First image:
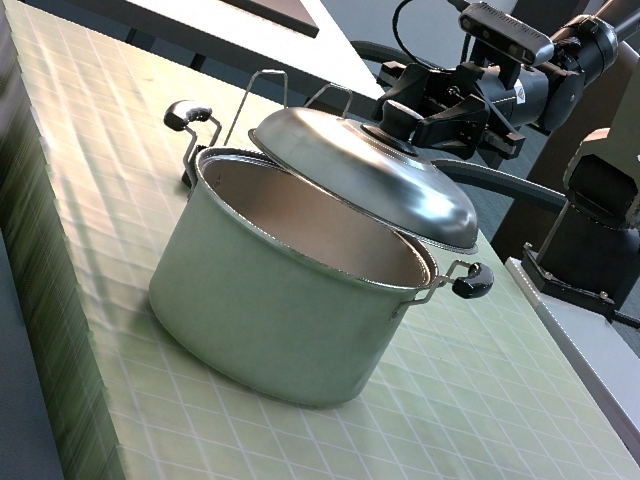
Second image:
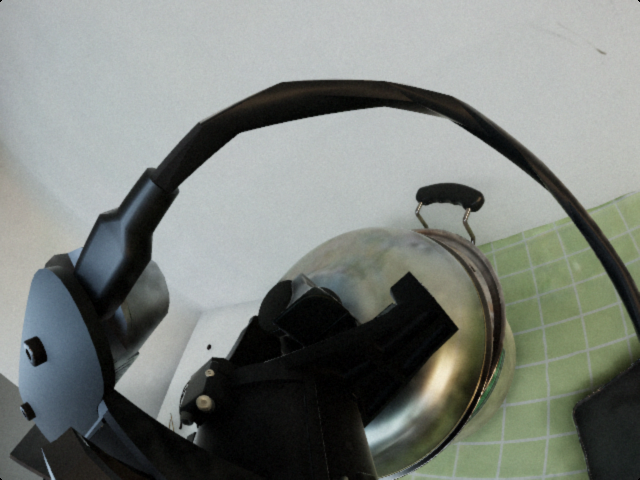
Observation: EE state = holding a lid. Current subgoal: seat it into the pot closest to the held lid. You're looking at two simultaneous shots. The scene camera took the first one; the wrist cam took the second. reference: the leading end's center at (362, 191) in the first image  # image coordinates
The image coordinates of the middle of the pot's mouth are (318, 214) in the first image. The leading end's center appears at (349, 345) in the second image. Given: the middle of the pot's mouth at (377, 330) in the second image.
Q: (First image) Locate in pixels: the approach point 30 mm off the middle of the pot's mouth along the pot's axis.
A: (334, 184)
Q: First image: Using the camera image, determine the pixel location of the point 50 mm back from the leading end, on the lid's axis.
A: (390, 138)
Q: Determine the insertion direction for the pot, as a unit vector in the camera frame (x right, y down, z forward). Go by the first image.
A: [-0.44, 0.85, 0.31]
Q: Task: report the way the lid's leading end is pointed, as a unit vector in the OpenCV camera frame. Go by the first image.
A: [-0.45, 0.87, 0.19]
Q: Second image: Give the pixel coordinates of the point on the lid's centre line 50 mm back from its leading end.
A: (306, 322)
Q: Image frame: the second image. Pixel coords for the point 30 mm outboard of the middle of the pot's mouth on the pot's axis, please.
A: (357, 316)
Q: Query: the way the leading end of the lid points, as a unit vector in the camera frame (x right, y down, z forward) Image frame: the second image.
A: [0.63, 0.56, 0.54]
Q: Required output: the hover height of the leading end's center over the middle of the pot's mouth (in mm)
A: 32 mm
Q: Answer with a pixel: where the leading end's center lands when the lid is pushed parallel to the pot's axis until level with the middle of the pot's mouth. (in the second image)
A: (372, 358)
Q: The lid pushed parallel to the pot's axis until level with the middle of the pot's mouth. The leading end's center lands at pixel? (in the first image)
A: (345, 224)
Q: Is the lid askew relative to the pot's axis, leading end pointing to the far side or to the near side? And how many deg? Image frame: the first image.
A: Near side, 7 deg
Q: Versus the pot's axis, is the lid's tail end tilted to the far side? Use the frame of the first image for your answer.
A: Yes
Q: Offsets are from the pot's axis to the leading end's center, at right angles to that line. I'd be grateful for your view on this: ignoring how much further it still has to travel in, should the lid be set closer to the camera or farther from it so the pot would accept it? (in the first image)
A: closer
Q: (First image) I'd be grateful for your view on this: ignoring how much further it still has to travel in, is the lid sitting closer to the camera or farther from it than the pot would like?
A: farther
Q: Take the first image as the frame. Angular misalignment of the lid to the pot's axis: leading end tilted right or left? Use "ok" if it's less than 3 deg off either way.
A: ok
